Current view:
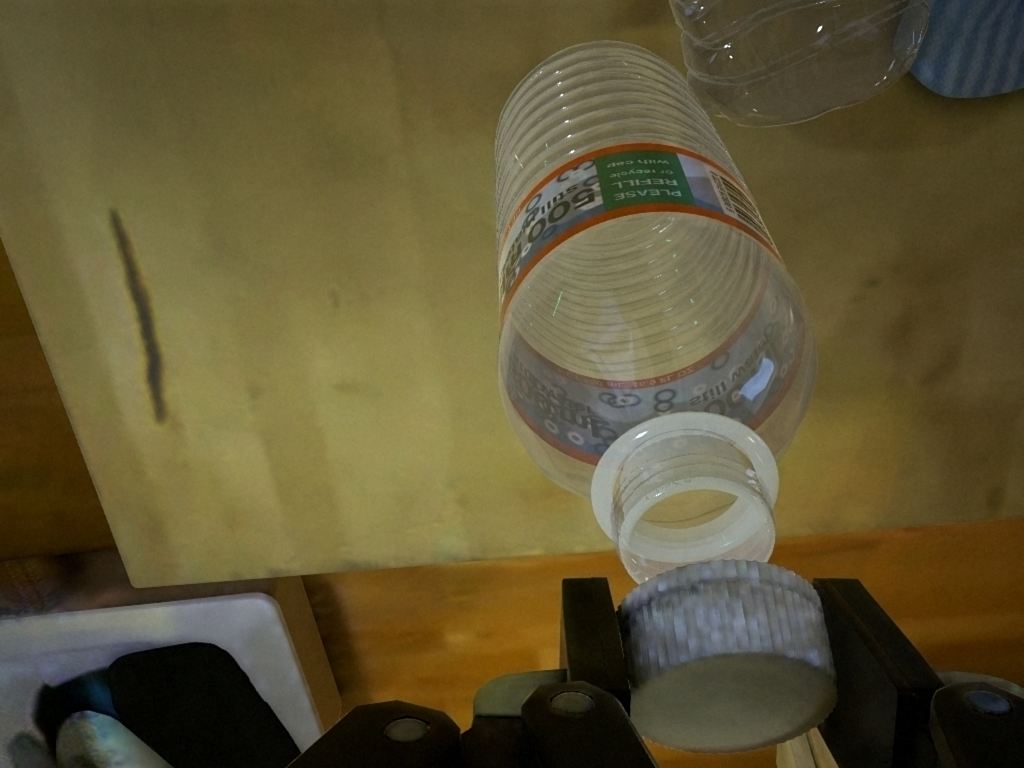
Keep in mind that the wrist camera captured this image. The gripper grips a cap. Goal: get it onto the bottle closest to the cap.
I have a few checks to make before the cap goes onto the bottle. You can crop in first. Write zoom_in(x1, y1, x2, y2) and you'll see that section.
zoom_in(560, 388, 940, 768)
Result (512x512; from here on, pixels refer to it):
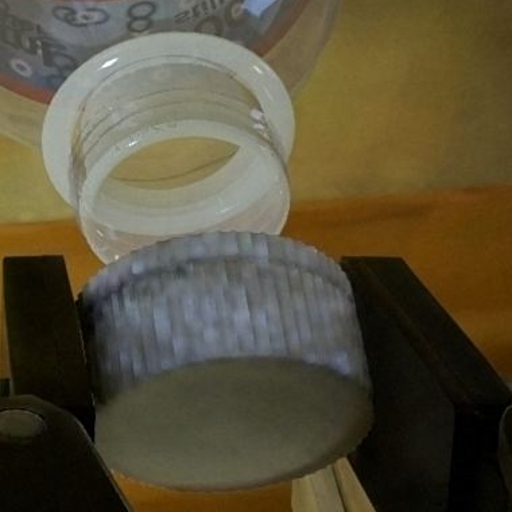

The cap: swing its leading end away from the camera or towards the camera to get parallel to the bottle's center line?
Away

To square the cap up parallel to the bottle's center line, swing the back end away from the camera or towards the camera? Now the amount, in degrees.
13° towards

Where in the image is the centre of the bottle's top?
[185, 210]

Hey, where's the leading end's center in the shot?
[209, 308]

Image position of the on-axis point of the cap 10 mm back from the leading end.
[223, 390]

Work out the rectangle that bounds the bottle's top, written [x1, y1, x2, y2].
[79, 127, 291, 287]

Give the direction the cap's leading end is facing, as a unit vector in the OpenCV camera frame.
[-0.01, -0.72, 0.70]

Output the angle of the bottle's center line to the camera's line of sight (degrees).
42

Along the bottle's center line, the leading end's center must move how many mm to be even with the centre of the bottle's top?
16.7 mm

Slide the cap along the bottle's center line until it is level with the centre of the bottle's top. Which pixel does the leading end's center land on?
[186, 208]

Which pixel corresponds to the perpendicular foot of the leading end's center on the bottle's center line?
[208, 310]
